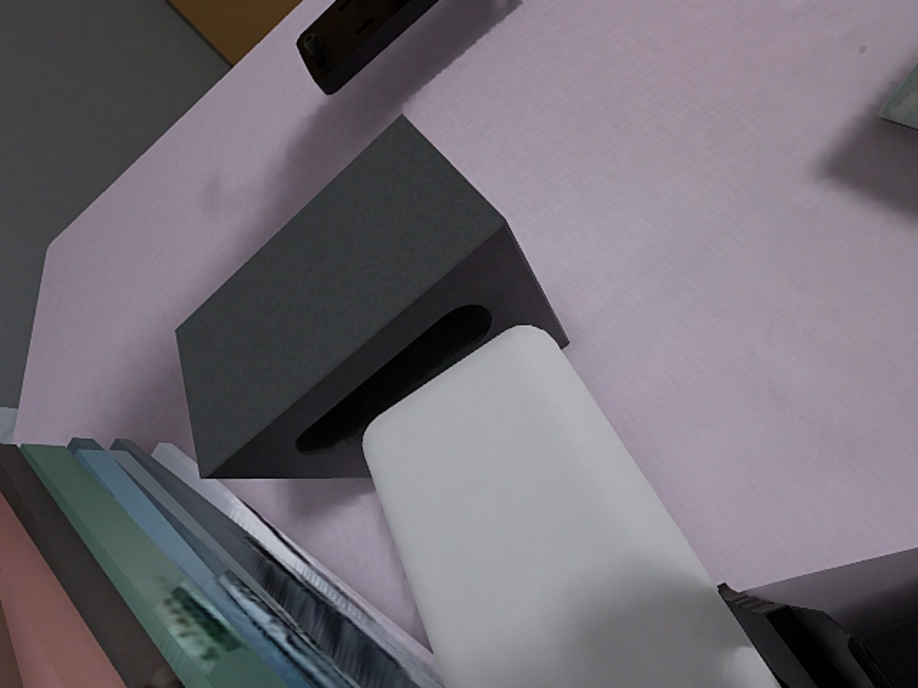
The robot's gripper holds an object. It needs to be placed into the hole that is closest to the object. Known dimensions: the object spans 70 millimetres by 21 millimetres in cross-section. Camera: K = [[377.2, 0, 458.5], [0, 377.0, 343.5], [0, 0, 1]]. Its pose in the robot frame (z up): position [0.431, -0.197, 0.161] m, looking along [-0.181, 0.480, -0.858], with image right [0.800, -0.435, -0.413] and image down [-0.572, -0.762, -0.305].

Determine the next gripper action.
Swing the object's rear end 4.8 degrees right and 6.1 degrees to the near side, pivoting on its leading end. Turn it 3.3 degrees clockwise, as seen from its rear end. Move the object 14.5 mm left and 4.1 mm to the near side. Then push it straight in.

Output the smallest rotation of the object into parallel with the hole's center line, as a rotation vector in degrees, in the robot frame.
[-4, 0, 7]

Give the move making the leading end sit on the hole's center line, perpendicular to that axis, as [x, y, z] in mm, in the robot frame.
[-12.4, -0.8, 8.6]

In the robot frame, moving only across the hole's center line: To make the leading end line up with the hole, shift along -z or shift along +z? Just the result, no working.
+z

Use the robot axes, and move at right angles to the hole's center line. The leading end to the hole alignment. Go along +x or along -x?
-x

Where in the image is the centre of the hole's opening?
(394, 385)

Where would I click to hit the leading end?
(443, 375)

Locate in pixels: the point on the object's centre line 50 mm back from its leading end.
(520, 535)

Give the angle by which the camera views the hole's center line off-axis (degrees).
61.1 degrees

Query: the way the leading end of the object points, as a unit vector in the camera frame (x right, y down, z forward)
[-0.43, -0.81, 0.41]

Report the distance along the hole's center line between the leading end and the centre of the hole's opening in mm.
3.2 mm

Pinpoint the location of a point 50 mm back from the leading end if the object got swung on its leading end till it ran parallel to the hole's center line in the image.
(535, 526)

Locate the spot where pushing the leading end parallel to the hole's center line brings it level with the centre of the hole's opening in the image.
(438, 368)
